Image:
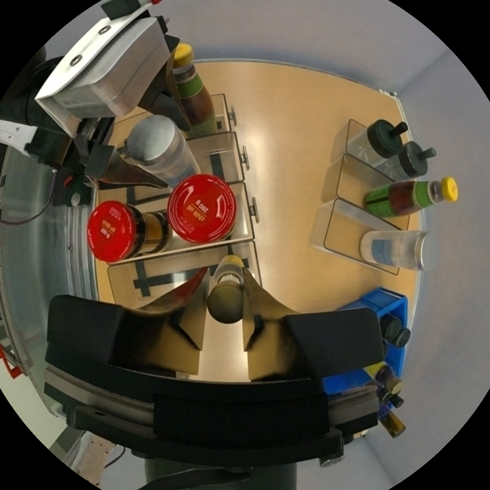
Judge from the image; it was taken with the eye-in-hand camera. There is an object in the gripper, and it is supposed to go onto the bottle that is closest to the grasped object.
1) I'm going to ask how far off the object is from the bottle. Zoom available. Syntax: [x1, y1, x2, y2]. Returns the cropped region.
[180, 240, 280, 340]
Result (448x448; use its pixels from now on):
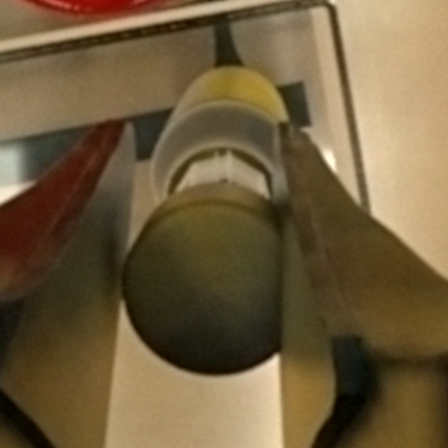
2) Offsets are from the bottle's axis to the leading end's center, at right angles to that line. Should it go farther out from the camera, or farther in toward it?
Farther out from the camera, 1.7 mm.
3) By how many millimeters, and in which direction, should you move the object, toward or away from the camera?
1.7 mm away from the camera
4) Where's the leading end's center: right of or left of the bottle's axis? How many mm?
right, 0.2 mm
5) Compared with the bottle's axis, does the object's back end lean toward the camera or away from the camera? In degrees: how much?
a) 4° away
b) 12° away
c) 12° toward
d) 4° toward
d
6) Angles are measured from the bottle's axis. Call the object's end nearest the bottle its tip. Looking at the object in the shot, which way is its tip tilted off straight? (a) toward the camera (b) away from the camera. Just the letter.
b
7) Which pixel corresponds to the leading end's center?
(217, 261)
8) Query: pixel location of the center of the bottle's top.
(220, 221)
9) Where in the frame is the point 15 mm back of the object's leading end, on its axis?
(214, 285)
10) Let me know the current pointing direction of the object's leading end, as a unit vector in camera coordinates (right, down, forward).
[-0.05, 0.03, 1.00]
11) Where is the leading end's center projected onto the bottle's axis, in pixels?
(215, 271)
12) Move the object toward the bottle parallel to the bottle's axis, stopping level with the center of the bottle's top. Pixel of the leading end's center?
(222, 213)
